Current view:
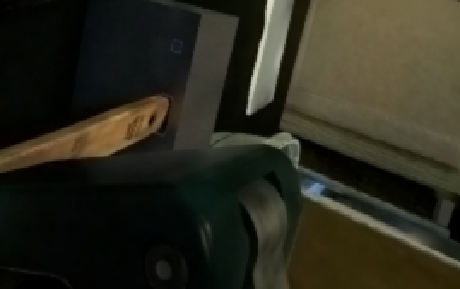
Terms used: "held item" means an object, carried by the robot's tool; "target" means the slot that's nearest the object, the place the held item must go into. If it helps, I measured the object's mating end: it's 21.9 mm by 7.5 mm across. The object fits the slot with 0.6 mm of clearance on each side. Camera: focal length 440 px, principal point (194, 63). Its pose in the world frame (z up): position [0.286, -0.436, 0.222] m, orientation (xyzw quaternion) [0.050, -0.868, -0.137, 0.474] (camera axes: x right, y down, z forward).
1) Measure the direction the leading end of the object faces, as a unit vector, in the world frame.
[-0.98, 0.02, -0.21]
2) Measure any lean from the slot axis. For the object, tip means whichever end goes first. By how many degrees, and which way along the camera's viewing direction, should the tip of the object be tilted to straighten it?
11° toward the camera
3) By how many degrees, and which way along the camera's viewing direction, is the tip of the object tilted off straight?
11° away from the camera
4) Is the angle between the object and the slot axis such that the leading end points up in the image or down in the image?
Up
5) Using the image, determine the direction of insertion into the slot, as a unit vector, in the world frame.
[-1.00, 0.00, 0.00]
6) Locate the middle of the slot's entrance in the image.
(162, 114)
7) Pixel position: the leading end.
(162, 110)
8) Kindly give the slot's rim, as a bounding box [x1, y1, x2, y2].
[153, 94, 172, 135]
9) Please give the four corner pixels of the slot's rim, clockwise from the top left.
(160, 94), (172, 99), (164, 135), (153, 130)
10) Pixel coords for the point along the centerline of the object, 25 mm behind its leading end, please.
(142, 119)
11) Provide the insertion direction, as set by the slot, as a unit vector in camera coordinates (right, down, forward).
[0.55, -0.04, 0.84]
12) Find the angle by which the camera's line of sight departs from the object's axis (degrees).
28
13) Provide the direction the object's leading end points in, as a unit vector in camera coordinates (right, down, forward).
[0.36, -0.09, 0.93]
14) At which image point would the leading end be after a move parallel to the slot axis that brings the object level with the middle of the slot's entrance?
(163, 110)
